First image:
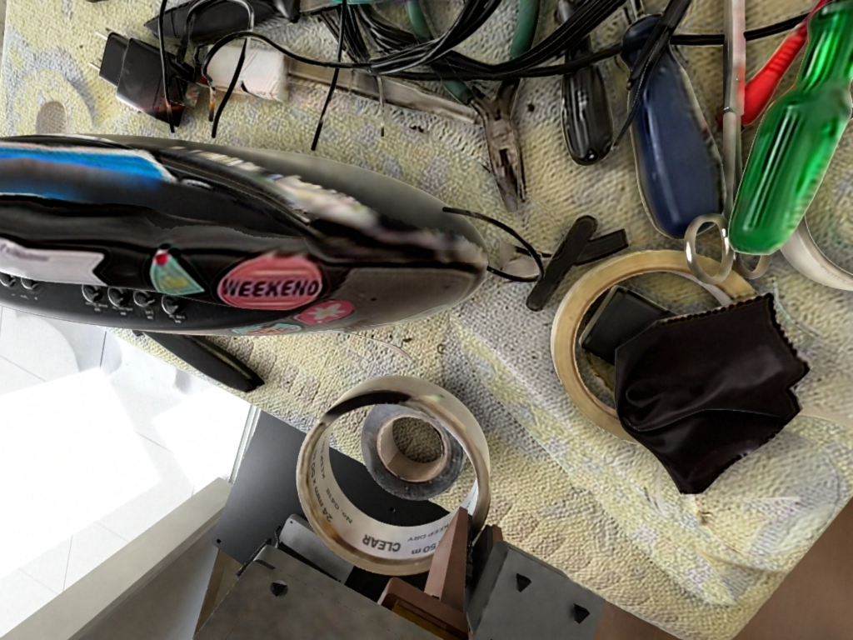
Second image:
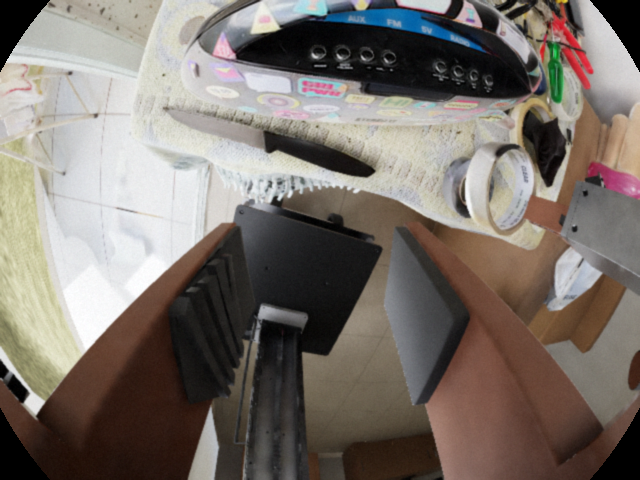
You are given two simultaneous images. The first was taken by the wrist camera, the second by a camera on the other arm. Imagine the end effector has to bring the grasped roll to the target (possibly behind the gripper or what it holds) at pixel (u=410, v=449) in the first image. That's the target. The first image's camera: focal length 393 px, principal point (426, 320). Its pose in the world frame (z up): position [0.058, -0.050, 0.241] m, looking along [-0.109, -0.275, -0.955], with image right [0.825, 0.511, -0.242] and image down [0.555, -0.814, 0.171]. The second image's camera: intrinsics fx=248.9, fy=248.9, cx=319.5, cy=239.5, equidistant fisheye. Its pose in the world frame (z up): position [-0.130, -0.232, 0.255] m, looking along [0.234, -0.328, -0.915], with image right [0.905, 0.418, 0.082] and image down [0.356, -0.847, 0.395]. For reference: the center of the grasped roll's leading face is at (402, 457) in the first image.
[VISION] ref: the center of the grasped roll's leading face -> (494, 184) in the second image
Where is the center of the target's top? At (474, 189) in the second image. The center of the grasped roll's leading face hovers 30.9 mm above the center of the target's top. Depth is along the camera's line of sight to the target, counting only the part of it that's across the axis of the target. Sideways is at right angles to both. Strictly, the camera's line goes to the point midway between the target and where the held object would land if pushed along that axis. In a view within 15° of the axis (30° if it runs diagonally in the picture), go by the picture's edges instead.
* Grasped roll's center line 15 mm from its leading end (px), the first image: (396, 471)
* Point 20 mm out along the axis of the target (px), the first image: (400, 465)
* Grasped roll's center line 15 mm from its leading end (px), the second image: (505, 187)
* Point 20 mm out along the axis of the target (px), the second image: (484, 193)
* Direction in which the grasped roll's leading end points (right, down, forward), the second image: [-0.20, -0.34, 0.92]
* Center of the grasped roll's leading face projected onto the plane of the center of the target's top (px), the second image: (477, 179)
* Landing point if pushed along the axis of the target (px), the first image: (417, 431)
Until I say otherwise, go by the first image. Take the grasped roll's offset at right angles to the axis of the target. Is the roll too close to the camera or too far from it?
Too close
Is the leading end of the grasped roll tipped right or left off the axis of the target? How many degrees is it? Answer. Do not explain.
Left, 5°
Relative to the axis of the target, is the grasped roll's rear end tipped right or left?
Right
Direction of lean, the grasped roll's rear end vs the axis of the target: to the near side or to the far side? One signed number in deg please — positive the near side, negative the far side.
5
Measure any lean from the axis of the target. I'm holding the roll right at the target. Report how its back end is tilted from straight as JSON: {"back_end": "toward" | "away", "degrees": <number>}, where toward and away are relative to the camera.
{"back_end": "toward", "degrees": 5}
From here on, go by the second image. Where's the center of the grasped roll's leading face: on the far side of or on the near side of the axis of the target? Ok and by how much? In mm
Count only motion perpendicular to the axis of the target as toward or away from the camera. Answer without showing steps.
Far side, 0.5 mm
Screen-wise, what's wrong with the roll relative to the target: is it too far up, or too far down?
It's too far up on the screen.
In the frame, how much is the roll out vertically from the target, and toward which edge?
12.8 mm, toward the top edge
